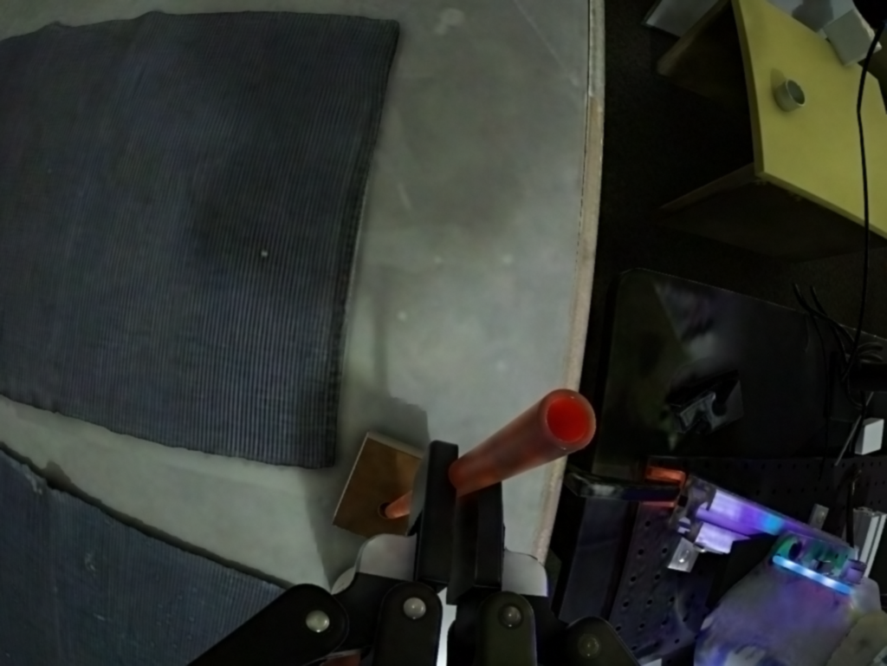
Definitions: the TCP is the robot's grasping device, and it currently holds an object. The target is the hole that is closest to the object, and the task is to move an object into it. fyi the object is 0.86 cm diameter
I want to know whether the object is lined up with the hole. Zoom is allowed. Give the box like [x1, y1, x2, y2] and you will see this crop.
[340, 450, 440, 550]
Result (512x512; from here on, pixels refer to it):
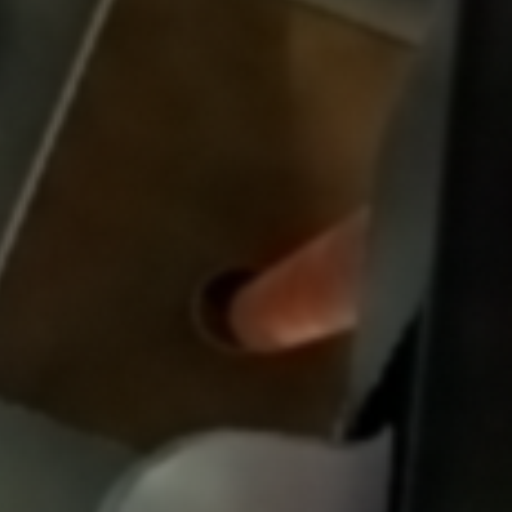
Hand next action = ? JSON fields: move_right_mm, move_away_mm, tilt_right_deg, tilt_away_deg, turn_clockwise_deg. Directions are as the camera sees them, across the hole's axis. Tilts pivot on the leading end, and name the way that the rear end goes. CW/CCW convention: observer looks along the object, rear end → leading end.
{"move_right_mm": -2.9, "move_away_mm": -0.3, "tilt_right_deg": -6, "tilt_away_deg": 23, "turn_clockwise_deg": 0}
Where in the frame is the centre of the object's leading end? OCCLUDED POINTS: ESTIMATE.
[266, 315]
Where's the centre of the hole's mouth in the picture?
[241, 308]
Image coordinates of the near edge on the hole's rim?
[239, 268]
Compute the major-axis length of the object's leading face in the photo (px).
74 px
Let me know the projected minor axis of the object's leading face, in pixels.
72 px
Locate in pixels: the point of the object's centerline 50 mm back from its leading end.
[318, 291]
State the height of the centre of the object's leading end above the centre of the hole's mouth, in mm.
2 mm
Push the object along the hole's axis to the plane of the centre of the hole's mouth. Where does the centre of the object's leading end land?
[265, 310]
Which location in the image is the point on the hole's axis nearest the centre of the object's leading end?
[241, 313]
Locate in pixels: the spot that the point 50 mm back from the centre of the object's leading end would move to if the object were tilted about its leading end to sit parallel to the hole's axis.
[275, 494]
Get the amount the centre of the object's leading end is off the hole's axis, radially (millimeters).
3 mm
